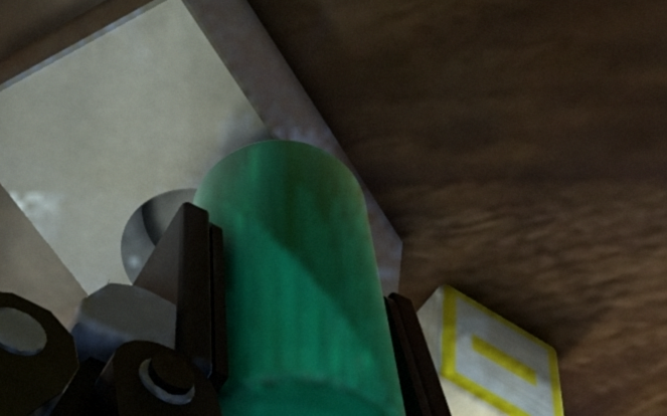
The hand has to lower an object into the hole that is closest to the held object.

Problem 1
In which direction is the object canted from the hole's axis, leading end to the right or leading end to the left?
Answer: Left
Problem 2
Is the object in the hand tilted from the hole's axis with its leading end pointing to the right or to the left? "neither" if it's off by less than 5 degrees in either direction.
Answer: Left
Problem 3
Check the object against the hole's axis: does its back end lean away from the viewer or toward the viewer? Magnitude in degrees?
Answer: 4 degrees toward
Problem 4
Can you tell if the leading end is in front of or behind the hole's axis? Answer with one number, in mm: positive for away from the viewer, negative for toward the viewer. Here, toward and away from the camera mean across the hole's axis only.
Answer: -20.0
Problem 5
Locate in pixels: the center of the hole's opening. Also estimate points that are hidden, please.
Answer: (201, 259)
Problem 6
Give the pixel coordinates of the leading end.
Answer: (279, 214)
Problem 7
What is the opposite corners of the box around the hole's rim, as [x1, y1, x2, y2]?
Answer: [121, 188, 283, 326]
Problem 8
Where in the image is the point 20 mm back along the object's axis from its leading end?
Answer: (282, 283)
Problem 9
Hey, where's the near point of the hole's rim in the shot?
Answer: (223, 193)
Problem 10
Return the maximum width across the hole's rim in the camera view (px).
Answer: 166
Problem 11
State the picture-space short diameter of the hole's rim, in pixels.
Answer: 133
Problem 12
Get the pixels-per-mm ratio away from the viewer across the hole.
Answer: 4.4
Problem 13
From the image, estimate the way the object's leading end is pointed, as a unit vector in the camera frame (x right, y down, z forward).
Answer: [-0.06, -0.42, 0.91]
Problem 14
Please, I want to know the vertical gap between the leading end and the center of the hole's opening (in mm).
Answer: 7.6
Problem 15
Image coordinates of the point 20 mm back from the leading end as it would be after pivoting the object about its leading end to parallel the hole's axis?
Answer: (258, 285)
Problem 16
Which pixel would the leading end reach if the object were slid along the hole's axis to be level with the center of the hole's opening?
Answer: (285, 190)
